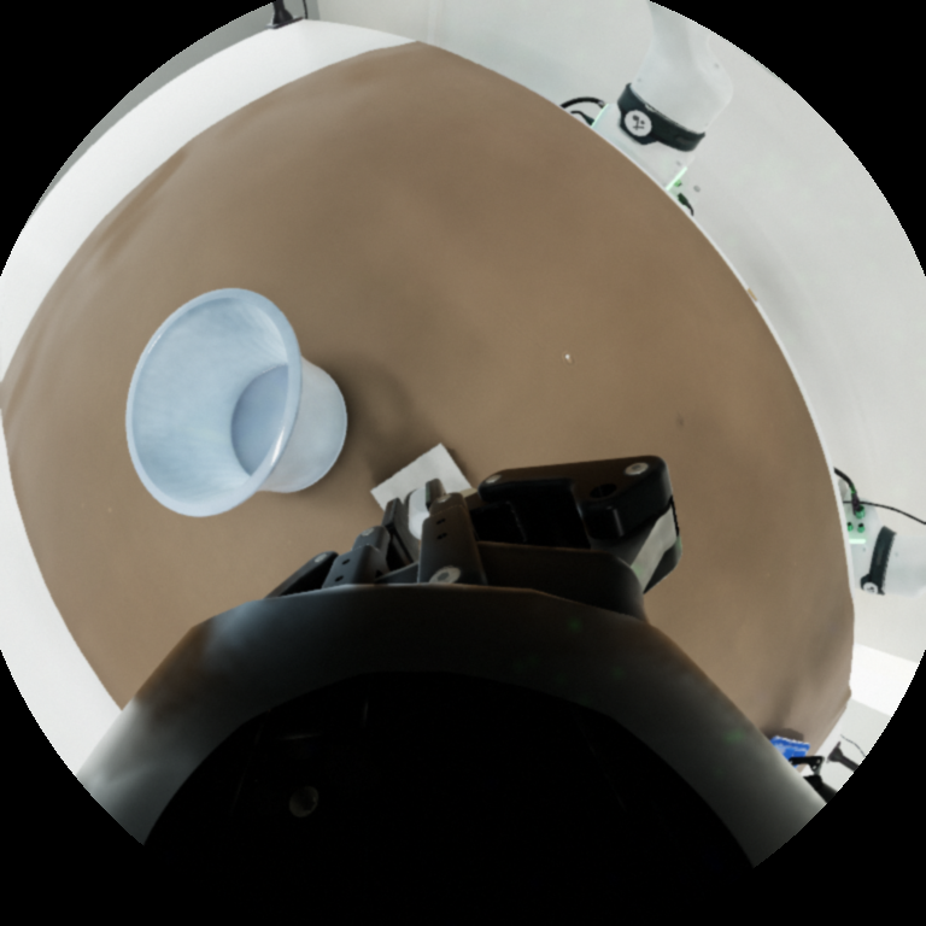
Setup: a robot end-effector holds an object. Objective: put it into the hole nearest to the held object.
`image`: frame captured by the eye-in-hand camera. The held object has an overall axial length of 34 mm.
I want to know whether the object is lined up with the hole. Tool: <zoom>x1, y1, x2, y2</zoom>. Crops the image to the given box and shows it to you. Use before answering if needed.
<zoom>340, 440, 470, 570</zoom>
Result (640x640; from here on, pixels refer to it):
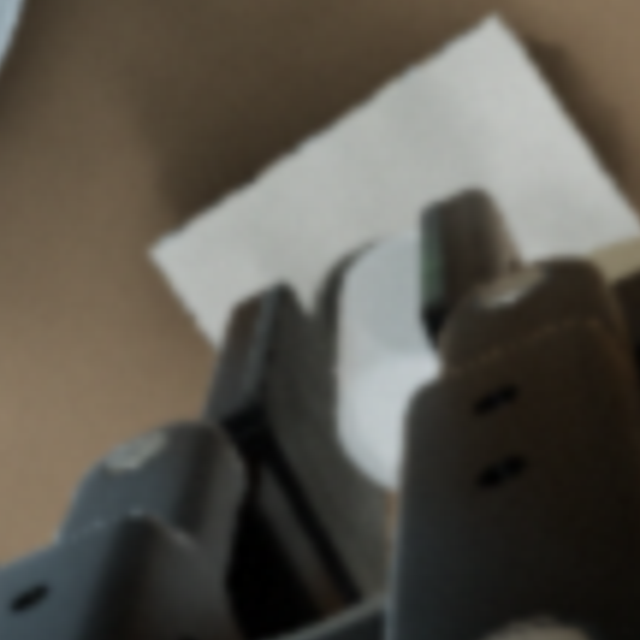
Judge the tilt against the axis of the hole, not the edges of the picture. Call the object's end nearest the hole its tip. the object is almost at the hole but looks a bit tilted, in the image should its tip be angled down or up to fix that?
its tip should be angled down.
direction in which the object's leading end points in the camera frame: [-0.13, -0.21, 0.97]
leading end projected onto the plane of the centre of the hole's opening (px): (418, 297)
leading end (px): (417, 299)
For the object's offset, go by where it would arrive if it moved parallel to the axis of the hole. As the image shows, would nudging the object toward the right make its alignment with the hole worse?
Yes
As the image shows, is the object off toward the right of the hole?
Yes
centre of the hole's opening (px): (393, 316)
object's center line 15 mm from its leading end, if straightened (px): (416, 311)
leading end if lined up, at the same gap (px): (392, 318)
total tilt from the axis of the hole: 14°
